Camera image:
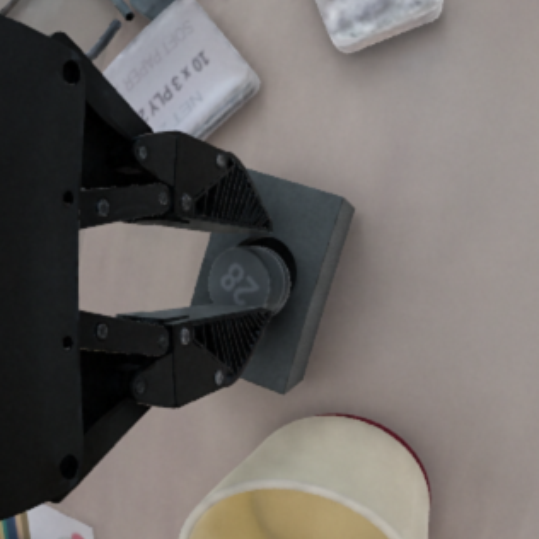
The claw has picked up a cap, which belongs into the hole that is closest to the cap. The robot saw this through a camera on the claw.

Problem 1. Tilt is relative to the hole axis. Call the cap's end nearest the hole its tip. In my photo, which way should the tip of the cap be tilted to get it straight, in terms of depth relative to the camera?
Away from the camera

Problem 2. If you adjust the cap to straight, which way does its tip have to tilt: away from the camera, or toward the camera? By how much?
Away from the camera, 9 degrees

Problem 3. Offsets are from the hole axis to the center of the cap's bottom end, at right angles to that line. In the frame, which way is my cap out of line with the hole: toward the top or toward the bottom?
bottom

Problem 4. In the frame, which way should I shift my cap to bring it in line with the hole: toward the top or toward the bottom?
top
